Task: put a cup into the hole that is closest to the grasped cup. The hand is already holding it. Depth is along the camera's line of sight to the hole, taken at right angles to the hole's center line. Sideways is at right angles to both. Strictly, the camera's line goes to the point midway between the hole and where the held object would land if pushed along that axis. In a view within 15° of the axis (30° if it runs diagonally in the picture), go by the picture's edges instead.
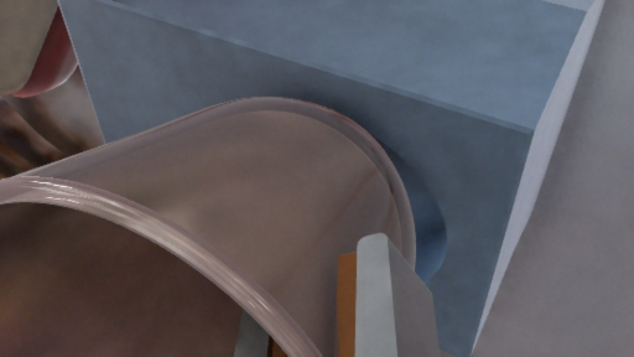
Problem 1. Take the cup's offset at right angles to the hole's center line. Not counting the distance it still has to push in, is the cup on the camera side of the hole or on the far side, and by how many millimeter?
On the camera side, 12 mm.
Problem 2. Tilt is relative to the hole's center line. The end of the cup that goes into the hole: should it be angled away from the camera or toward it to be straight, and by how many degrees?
Toward the camera, 14°
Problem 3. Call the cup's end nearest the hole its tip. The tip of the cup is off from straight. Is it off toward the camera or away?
away
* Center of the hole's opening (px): [328, 206]
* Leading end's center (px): [314, 189]
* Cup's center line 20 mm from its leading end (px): [268, 243]
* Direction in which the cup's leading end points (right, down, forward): [0.41, -0.48, 0.77]
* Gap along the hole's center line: 7 mm
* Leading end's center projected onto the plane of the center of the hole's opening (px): [330, 166]
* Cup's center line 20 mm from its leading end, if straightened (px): [265, 260]
